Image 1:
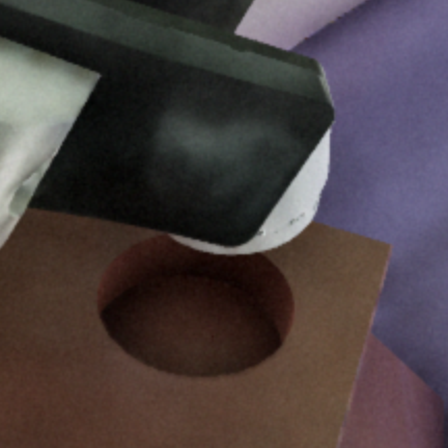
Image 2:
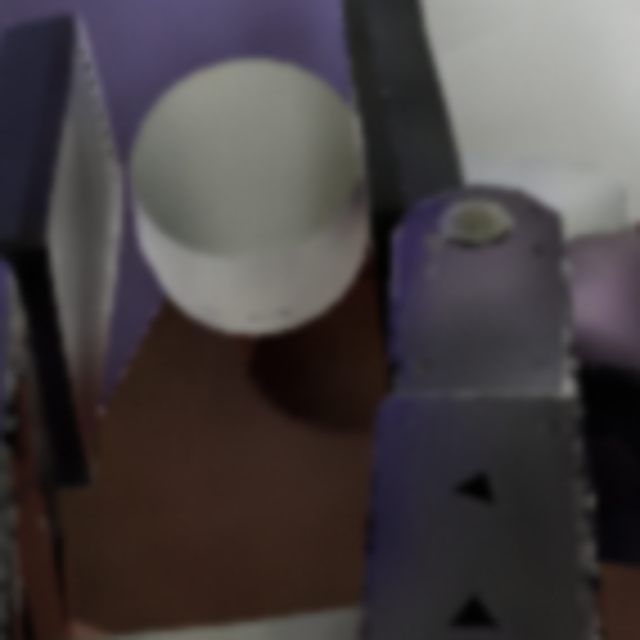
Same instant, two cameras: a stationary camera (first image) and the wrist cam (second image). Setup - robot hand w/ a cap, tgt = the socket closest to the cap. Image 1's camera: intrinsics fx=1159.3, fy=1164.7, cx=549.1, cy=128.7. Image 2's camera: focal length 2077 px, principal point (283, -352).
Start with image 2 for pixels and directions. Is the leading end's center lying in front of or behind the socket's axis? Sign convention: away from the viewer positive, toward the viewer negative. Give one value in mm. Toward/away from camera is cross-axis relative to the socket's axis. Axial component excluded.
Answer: +4.4
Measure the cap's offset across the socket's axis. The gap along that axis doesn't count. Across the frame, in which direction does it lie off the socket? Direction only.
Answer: left
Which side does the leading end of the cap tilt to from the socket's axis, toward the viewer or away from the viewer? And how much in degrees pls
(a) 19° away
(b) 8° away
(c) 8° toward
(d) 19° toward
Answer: b
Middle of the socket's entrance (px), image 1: (198, 300)
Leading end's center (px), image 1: (233, 192)
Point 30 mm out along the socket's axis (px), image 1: (240, 109)
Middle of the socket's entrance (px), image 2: (357, 325)
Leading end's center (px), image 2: (259, 234)
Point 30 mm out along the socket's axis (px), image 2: (334, 112)
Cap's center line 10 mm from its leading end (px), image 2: (249, 175)
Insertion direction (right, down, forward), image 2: [0.09, 0.81, 0.58]
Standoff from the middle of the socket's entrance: 9.8 mm
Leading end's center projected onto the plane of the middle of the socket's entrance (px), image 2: (268, 298)
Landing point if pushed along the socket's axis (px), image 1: (221, 248)
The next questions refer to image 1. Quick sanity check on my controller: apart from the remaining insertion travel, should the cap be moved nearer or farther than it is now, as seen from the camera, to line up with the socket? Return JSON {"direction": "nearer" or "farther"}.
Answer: {"direction": "nearer"}
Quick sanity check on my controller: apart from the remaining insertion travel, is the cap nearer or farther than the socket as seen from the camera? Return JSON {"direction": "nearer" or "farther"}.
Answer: {"direction": "farther"}
